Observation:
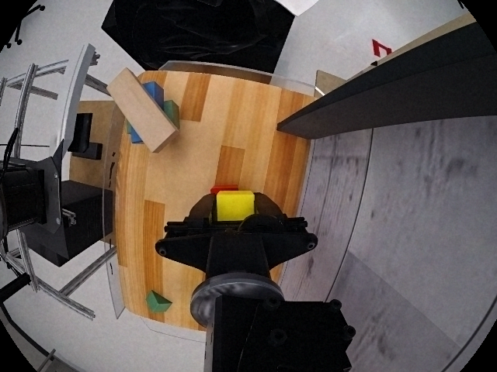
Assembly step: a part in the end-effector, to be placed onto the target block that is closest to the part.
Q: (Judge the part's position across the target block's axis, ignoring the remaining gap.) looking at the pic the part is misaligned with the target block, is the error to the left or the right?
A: to the right
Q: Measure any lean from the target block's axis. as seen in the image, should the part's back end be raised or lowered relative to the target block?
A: it should be lowered.
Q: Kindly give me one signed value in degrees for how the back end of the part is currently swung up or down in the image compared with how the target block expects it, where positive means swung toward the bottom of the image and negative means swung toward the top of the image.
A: -4°
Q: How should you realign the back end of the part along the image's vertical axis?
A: Tilt it down
